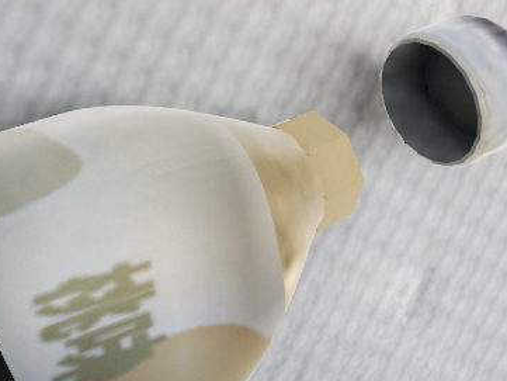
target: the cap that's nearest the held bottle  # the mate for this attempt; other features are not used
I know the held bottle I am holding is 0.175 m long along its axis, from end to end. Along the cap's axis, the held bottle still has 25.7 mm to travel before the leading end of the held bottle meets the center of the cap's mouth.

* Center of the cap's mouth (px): (424, 103)
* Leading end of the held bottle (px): (318, 164)
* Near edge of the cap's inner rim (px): (468, 83)
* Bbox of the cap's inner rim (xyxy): [382, 42, 478, 162]
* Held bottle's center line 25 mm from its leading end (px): (244, 198)
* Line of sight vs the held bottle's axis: 51°
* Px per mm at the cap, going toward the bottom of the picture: 4.0
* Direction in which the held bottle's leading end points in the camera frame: [0.83, -0.31, 0.45]
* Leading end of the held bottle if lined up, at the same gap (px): (337, 140)
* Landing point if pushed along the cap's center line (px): (397, 130)
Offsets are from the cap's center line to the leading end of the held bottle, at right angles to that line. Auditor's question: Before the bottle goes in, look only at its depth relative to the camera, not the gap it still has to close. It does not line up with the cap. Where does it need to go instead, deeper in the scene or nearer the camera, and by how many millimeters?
Nearer the camera, 15 mm
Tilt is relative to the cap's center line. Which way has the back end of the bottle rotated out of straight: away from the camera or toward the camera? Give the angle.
Toward the camera, 15°
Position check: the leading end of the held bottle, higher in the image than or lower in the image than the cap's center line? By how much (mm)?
Lower, 4 mm
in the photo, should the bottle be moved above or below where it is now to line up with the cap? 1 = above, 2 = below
1
